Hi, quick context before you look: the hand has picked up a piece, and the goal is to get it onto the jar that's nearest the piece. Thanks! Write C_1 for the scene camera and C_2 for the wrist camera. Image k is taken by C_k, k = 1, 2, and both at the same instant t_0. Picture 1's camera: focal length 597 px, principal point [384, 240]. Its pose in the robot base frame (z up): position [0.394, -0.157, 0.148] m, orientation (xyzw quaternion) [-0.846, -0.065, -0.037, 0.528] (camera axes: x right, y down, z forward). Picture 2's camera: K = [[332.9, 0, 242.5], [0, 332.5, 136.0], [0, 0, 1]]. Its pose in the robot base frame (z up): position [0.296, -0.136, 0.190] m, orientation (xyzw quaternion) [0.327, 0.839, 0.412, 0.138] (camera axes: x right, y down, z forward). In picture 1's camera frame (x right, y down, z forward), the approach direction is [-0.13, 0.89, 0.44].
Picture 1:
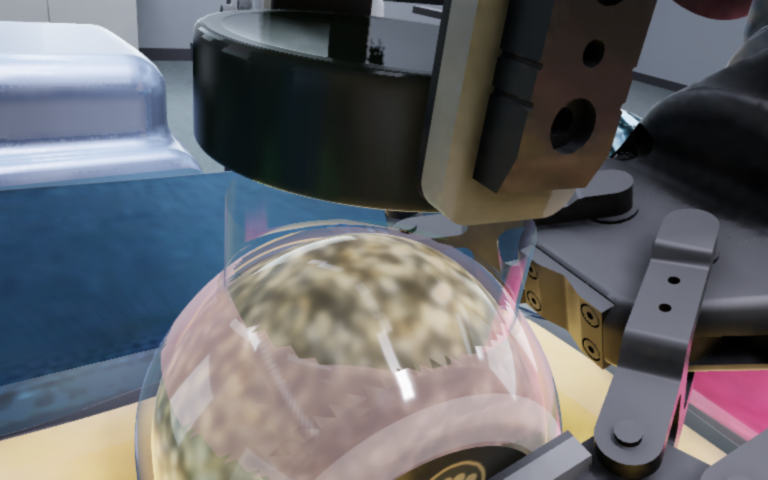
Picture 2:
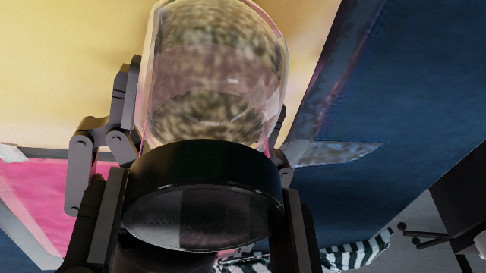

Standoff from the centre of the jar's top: 23 mm
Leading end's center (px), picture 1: [379, 141]
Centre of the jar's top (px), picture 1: [378, 249]
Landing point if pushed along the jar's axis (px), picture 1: [364, 252]
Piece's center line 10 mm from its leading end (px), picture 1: [385, 86]
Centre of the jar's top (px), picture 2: [206, 146]
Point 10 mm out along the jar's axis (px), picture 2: [205, 163]
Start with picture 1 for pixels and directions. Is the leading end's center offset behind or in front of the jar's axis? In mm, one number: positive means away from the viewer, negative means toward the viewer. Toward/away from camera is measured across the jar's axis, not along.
-2
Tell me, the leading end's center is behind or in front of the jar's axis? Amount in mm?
In front, 2 mm
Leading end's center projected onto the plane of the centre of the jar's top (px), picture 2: [206, 142]
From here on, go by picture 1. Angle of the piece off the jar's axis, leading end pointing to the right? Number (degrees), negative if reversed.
1
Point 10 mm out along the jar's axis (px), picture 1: [385, 204]
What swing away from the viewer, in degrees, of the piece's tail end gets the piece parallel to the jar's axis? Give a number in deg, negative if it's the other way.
0
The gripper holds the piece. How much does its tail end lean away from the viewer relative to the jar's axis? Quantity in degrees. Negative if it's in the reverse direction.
0
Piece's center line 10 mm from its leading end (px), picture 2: [204, 205]
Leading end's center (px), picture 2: [205, 184]
